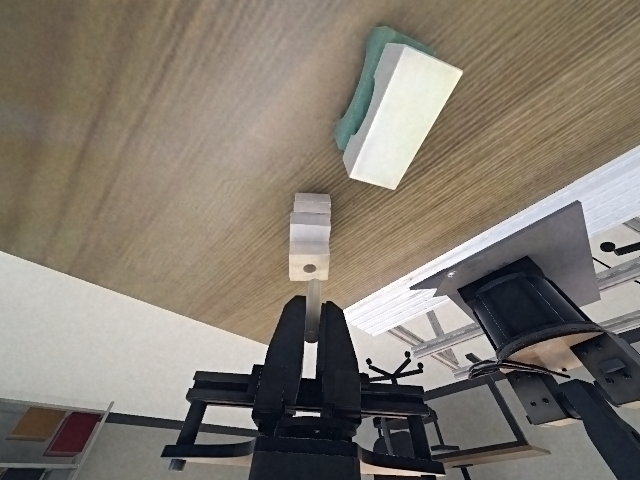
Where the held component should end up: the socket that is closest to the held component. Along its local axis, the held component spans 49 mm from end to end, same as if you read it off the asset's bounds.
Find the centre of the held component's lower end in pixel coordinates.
[315, 283]

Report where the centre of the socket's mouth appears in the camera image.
[309, 268]

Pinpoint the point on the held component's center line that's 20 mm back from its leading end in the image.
[313, 301]

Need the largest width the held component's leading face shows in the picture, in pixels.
12

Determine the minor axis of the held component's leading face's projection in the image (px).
10

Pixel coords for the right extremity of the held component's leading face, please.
[321, 283]

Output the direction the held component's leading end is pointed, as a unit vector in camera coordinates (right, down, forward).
[0.02, -0.41, 0.91]

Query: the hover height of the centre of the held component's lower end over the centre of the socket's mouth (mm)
13.3

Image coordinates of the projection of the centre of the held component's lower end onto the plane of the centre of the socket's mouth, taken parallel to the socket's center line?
[314, 269]

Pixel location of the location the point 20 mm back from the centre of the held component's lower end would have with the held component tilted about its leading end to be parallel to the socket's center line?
[316, 308]

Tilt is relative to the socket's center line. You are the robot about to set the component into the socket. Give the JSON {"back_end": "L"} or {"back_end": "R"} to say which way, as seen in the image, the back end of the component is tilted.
{"back_end": "L"}

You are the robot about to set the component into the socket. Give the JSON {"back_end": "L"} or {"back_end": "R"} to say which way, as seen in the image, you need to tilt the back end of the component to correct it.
{"back_end": "R"}

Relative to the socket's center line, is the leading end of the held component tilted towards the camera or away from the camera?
away

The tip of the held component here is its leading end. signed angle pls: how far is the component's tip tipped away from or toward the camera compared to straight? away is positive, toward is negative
+17°

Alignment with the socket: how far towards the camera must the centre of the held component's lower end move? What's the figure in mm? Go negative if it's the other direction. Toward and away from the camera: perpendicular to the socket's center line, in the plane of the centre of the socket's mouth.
1.0
